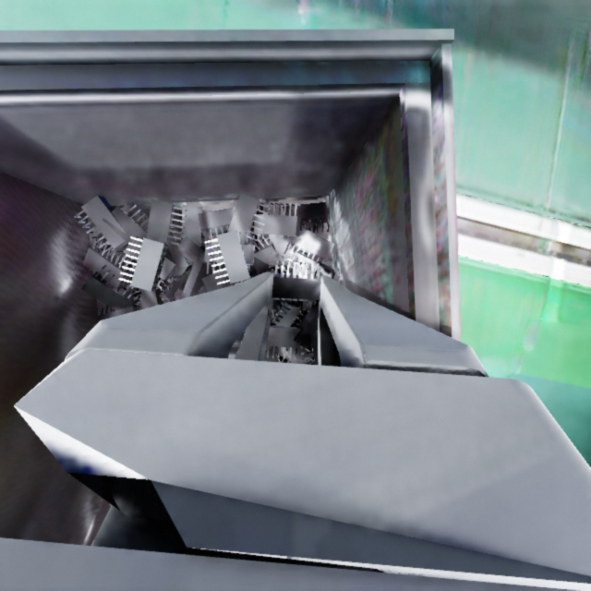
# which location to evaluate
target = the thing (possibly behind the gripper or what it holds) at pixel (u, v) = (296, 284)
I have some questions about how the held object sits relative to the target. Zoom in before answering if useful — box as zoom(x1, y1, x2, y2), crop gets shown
zoom(230, 220, 340, 330)
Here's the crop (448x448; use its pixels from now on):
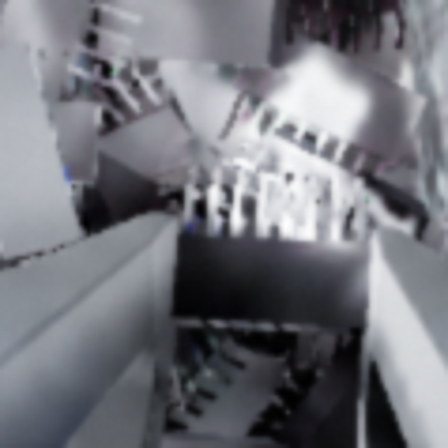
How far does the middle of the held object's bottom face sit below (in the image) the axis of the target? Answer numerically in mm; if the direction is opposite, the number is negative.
-0.1
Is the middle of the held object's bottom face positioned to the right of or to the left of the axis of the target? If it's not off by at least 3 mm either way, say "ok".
ok
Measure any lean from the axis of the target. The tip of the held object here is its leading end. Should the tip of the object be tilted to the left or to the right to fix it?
The tip should be tilted to the left.
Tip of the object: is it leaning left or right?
Right.
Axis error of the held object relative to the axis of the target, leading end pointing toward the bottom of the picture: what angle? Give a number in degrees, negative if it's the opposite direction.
13
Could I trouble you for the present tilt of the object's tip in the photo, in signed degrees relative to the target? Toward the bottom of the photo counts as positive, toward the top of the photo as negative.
+13°
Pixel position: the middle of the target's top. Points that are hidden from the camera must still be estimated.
(271, 263)
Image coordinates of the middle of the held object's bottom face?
(276, 263)
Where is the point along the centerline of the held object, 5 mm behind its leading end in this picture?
(268, 253)
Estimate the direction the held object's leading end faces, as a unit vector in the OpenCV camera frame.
[0.15, 0.16, 0.98]
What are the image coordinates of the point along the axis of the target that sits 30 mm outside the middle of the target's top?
(302, 271)
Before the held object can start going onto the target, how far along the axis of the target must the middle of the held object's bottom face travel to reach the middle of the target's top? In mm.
Hard to tell when looking along the axis: probably 0 to 7 mm. A side view would settle it.
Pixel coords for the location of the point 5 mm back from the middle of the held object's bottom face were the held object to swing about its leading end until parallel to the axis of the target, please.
(280, 264)
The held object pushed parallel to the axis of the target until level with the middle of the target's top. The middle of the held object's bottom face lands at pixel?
(272, 262)
